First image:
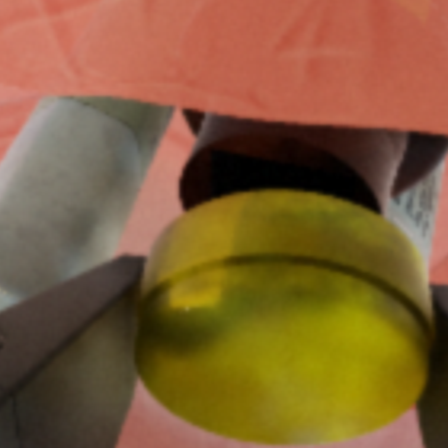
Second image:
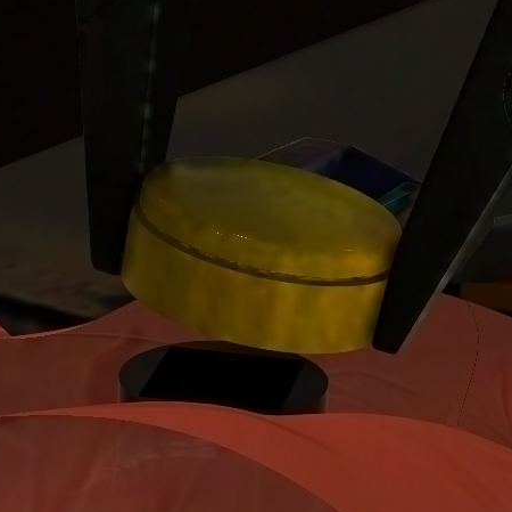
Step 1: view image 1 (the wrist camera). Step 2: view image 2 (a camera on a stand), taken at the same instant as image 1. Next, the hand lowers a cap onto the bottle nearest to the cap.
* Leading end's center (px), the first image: [286, 289]
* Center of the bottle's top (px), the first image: [279, 212]
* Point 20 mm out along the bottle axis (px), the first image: [246, 320]
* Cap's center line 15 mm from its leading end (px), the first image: [279, 380]
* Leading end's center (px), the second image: [253, 296]
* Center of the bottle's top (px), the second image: [223, 377]
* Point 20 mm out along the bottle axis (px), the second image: [229, 249]
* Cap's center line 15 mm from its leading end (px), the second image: [275, 201]
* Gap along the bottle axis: 13 mm
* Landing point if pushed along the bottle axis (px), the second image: [249, 381]
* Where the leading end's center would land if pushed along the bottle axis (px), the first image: [305, 219]

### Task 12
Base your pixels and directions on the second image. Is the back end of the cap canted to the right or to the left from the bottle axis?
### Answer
Right

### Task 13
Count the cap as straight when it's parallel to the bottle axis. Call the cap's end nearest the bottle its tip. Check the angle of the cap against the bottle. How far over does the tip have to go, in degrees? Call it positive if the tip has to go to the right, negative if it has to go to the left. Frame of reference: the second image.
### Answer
+9°

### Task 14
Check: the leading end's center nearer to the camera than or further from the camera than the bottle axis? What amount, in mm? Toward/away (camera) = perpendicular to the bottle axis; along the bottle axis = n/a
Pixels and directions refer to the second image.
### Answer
Nearer, 1 mm

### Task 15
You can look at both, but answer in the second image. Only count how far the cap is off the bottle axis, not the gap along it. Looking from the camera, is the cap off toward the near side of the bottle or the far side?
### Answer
Near side

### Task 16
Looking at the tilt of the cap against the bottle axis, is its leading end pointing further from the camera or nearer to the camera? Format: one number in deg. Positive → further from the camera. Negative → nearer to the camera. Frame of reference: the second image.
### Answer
1
